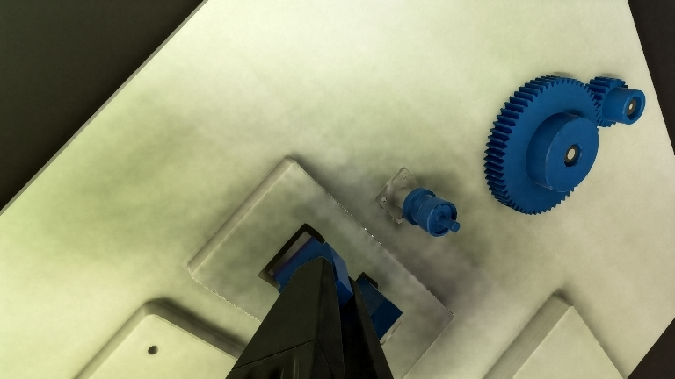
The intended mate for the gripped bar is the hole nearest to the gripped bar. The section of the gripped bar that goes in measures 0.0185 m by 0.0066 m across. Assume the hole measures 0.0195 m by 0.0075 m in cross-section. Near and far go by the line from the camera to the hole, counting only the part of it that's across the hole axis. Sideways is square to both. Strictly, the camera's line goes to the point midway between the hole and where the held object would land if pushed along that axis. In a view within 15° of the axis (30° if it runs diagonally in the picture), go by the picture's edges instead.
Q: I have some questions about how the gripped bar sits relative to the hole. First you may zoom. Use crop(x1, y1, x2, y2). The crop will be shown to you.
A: crop(240, 190, 340, 290)
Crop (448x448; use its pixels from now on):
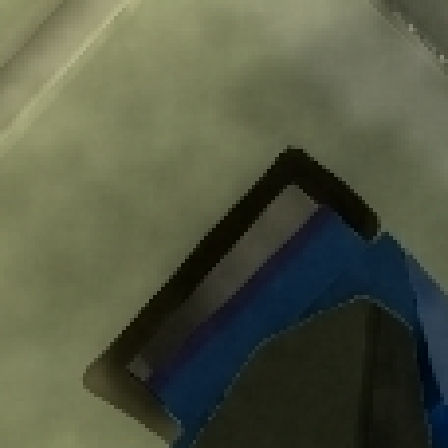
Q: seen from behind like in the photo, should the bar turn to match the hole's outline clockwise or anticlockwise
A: anticlockwise
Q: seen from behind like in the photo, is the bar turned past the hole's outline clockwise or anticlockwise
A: clockwise
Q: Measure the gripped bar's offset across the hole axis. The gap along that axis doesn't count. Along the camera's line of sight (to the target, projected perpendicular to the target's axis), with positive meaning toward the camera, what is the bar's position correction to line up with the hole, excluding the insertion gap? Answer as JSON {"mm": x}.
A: {"mm": -3}
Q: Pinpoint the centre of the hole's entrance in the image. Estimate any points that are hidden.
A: [237, 299]
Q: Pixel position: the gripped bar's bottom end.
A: [260, 316]
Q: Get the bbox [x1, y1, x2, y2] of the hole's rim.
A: [122, 180, 348, 416]
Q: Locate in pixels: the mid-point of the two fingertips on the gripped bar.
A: [369, 365]
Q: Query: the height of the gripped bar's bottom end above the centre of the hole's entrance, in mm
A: 7 mm
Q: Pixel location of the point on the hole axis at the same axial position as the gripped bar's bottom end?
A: [274, 340]
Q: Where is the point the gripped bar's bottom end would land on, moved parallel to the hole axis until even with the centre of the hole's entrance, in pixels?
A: [223, 275]
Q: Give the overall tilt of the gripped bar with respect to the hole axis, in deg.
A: 1°
